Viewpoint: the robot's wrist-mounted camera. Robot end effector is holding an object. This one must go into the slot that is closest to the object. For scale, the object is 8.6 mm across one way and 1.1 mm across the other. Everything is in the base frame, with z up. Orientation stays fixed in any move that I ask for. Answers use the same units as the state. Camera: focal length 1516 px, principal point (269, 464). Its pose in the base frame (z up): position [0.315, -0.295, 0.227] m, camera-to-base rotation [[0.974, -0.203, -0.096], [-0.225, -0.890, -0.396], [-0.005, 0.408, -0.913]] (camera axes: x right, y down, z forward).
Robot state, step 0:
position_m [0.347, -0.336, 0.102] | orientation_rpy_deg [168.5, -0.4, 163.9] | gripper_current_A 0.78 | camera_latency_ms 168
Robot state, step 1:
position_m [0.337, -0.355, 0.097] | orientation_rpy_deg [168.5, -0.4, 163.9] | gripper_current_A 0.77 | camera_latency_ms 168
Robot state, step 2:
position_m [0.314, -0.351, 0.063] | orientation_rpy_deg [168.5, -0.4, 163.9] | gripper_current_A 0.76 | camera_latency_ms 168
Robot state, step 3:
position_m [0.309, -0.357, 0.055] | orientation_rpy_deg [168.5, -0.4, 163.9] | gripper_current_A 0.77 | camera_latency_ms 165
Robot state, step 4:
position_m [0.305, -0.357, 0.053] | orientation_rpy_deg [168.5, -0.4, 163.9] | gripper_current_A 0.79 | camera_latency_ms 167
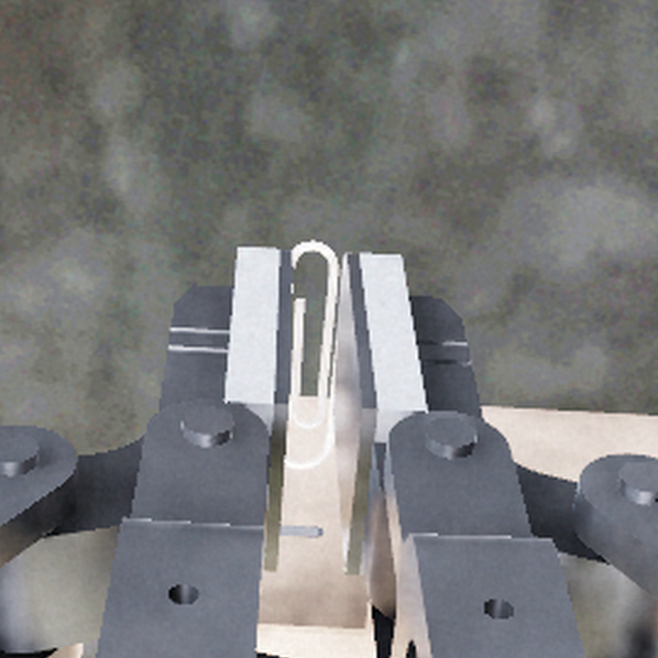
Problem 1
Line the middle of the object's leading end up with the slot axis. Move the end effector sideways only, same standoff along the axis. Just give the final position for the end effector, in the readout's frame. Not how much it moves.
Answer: [0.303, -0.356, 0.053]
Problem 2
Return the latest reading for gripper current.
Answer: 0.79 A
